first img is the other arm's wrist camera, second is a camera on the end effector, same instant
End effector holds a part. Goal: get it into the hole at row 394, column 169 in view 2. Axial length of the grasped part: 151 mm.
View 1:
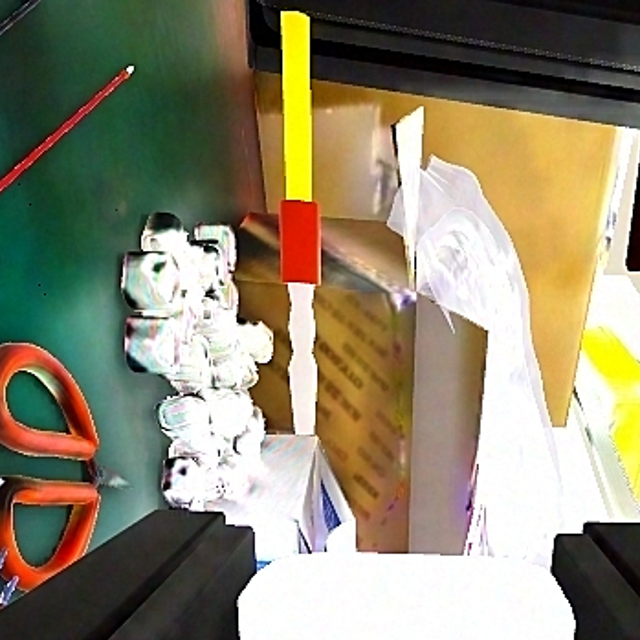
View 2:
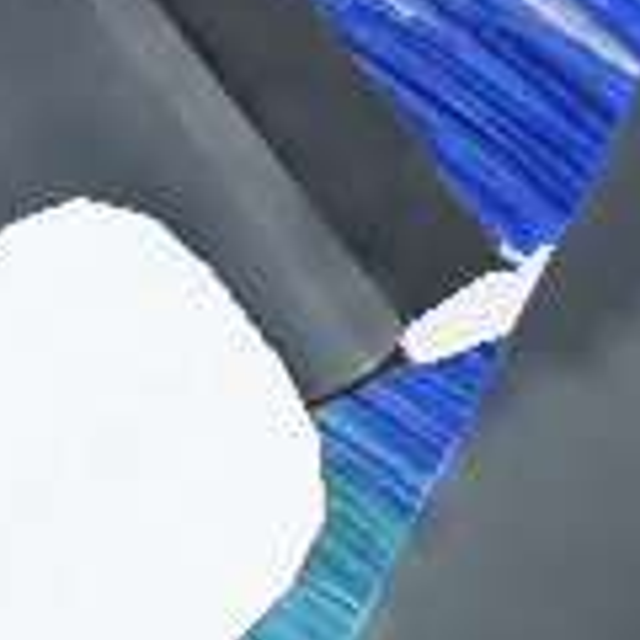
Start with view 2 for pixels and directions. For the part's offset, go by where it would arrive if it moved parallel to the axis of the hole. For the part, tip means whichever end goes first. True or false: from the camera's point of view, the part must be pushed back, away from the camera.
False
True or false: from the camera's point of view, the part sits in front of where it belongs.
False
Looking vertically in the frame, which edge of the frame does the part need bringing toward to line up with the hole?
The top edge
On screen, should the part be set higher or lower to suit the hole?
higher
